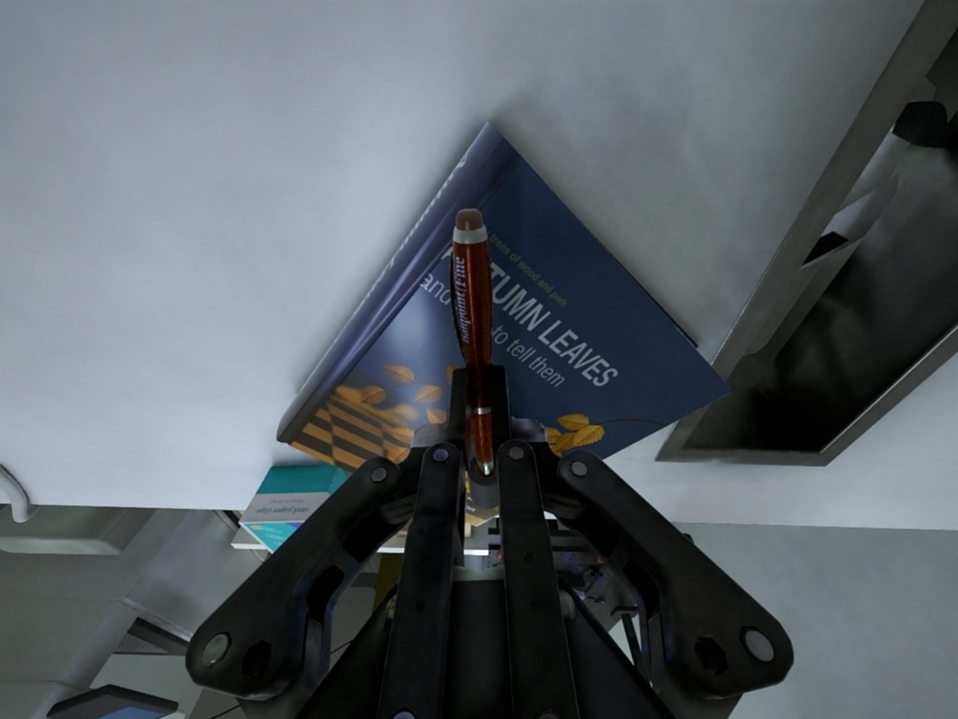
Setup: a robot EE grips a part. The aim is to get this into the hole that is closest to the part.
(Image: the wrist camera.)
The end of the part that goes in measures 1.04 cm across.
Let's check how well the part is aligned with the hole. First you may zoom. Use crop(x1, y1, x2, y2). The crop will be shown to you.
crop(430, 430, 530, 530)
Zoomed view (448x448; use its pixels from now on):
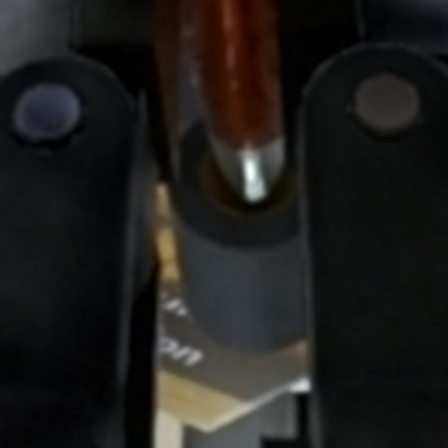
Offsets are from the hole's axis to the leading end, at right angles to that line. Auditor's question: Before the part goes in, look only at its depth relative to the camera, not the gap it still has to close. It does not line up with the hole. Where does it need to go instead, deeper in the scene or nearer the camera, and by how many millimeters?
Deeper in the scene, 4.1 mm
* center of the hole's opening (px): x=250, y=172
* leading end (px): x=252, y=187
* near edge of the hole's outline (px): x=254, y=214
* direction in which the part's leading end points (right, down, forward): [0.06, 0.79, 0.61]
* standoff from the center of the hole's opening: 2.9 mm
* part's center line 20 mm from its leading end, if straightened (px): x=245, y=87
